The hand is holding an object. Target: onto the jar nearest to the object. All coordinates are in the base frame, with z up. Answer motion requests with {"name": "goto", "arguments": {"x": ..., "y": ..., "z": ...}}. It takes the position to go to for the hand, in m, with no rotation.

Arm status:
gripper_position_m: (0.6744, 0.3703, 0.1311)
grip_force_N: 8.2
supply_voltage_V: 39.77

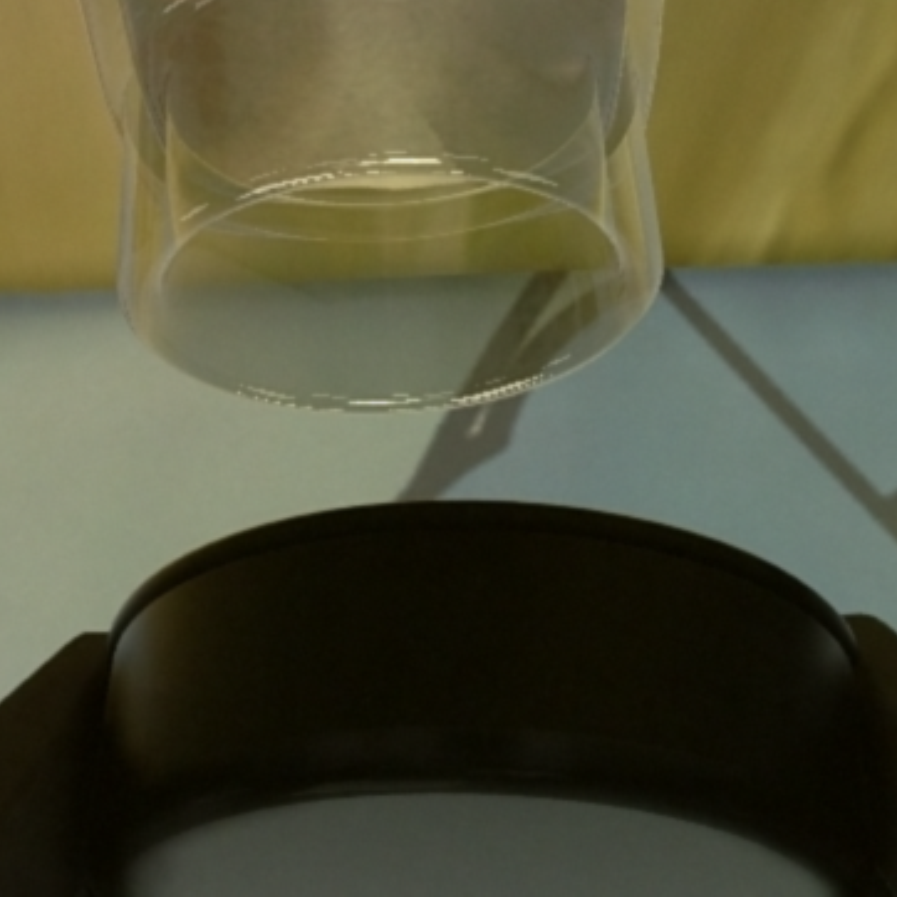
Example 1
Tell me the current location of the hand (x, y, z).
(0.6744, 0.3703, 0.1311)
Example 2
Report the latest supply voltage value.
39.77 V
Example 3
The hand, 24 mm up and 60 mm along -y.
{"name": "goto", "arguments": {"x": 0.6744, "y": 0.3103, "z": 0.1551}}
